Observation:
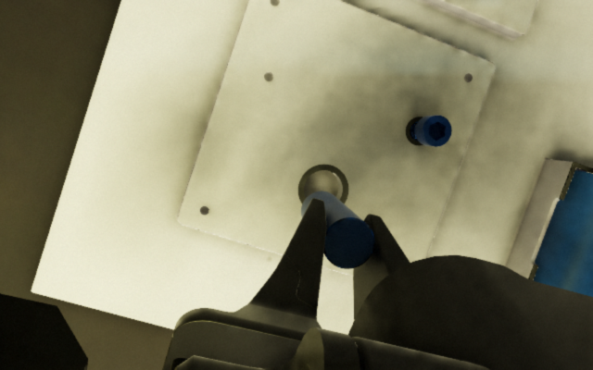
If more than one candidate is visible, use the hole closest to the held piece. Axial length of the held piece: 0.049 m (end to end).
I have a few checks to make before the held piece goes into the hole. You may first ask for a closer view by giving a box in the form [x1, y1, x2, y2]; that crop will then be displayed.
[260, 140, 370, 250]
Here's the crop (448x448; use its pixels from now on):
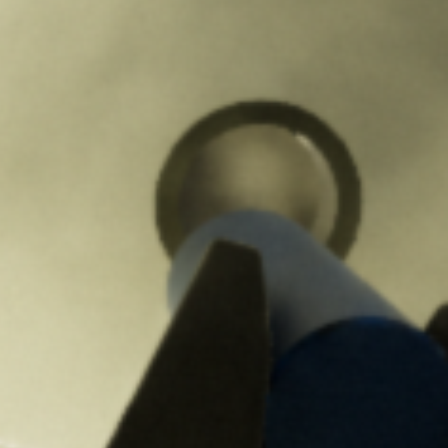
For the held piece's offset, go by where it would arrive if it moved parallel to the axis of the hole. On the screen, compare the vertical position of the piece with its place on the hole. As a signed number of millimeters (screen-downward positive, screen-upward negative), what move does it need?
-6.1 mm
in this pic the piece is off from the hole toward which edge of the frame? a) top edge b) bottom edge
b
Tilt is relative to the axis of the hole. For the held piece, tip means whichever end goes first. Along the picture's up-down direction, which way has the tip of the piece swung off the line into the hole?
Upward
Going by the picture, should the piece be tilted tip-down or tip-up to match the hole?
tip-down
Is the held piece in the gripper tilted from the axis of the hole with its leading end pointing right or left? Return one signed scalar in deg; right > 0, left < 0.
1
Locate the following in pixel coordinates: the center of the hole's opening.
(259, 204)
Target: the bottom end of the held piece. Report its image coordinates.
(247, 288)
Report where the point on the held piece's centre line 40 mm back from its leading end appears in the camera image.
(337, 392)
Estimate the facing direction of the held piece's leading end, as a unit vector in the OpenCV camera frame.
[-0.13, -0.15, 0.98]
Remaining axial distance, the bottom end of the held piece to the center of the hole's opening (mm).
Hard to tell when looking along the axis: about 9 to 31 mm. A look from the side would settle it.
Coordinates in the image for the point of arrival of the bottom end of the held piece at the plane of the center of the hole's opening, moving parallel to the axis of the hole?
(217, 262)
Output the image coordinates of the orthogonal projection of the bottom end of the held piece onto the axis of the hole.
(292, 226)
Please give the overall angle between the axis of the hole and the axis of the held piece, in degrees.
2°
